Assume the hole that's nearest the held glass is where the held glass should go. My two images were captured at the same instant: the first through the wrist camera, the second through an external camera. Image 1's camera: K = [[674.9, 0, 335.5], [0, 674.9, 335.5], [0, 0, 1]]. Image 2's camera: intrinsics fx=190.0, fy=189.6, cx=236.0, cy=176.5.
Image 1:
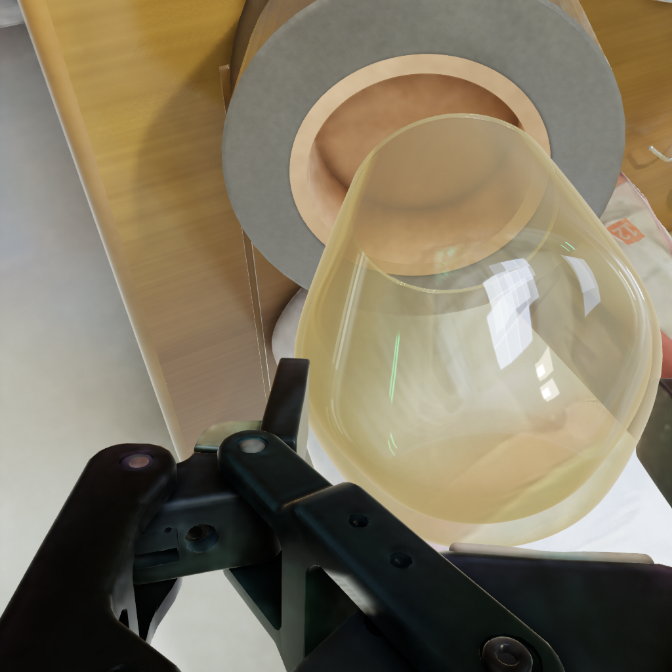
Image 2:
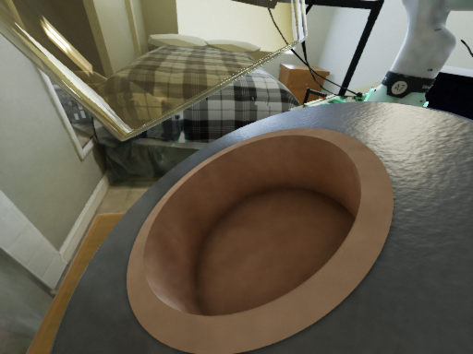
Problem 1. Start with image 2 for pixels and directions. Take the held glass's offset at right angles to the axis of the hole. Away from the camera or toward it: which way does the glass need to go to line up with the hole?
toward
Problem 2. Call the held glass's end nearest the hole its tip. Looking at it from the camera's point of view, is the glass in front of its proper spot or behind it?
behind
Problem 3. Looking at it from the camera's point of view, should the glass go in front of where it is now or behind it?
front
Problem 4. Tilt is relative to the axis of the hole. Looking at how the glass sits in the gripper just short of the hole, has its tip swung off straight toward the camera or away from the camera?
Its tip has swung 4.1° toward the camera.
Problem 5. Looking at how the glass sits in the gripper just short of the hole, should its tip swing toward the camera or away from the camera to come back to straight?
Its tip should swing 4.1° away from the camera.
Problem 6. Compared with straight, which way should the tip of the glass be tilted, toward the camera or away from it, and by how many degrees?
Away from the camera, 4.1°
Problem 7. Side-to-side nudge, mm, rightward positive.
-9.8 mm
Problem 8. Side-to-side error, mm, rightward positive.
9.8 mm
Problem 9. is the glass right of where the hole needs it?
yes
